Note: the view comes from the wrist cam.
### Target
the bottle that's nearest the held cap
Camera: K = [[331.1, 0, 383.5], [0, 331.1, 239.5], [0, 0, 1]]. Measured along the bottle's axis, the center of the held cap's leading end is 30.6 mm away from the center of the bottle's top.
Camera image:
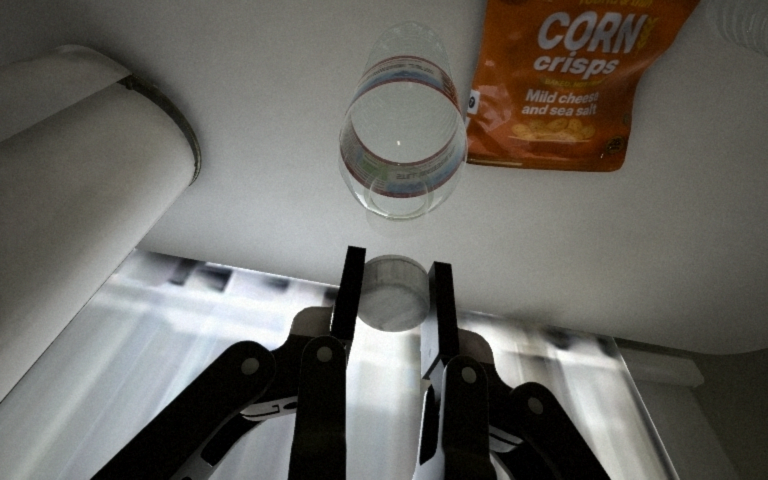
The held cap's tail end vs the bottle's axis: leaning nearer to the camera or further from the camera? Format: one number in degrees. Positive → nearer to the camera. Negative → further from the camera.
6
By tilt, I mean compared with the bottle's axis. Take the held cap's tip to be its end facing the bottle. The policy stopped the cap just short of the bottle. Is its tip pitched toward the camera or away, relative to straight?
Its tip is pitched away from the camera.
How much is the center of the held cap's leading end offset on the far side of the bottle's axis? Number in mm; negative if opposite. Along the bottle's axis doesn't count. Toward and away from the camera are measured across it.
19.4
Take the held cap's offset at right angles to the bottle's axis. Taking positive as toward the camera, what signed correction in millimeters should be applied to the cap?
+19.4 mm
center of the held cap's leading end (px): x=393, y=281
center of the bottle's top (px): x=398, y=195
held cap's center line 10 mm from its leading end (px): x=392, y=300
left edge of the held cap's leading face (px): x=357, y=279
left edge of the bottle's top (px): x=363, y=193
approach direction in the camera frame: [0.07, -0.69, 0.72]
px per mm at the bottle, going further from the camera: 1.9
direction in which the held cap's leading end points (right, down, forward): [0.05, -0.62, 0.79]
